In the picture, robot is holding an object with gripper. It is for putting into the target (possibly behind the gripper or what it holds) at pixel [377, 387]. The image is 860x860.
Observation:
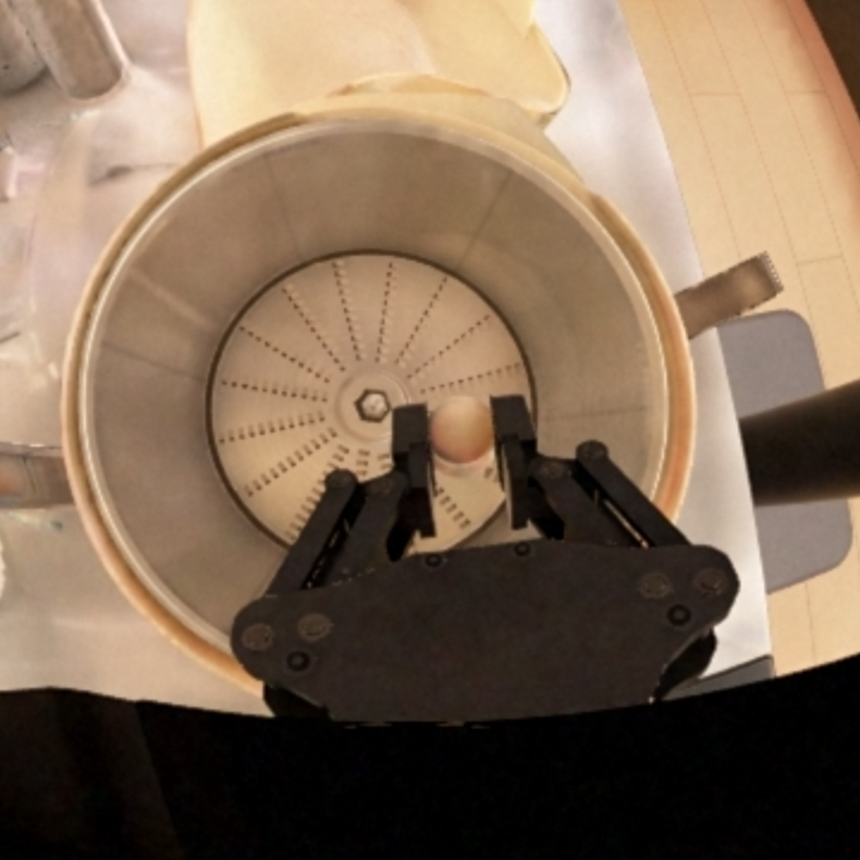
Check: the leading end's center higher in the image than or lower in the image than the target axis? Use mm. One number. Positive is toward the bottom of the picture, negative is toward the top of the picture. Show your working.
Leading end at (457, 441), target at (377, 387)
Gap along the axis ≈ 1.9 mm
Pushed straight in, it lands at (456, 442)
Its miss has a component of 54.8 px toward the bottom of the picture
Scale that way ≈ 3.38 px/mm
Offset = 54.8 / 3.38 = 16.2 mm
Answer: 16.2

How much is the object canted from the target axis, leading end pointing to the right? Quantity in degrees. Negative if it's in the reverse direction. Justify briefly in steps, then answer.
Leading end at (457, 441)
20 mm back along its center line: (460, 432)
If it were straight, that would be at (469, 435)
The difference has a component of 8.8 px to the left
At about 3.83 px/mm, that's 8.8 / 3.83 = 2.3 mm
Its top leans asin(2.3 / 20) = 7° that way, so its leading end points to the right
Answer: 7

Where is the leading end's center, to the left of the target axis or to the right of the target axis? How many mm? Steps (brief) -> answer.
Leading end at (457, 441), target at (377, 387)
Gap along the axis ≈ 1.9 mm
Pushed straight in, it lands at (456, 442)
Its miss has a component of 79.1 px to the right
Scale that way ≈ 3.46 px/mm
Offset = 79.1 / 3.46 = 22.9 mm
Answer: 22.9 mm right
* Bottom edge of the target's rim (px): (376, 686)
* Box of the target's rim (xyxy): [83, 123, 661, 684]
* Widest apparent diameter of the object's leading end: 77 px
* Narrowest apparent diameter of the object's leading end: 74 px
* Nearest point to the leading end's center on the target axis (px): (378, 386)
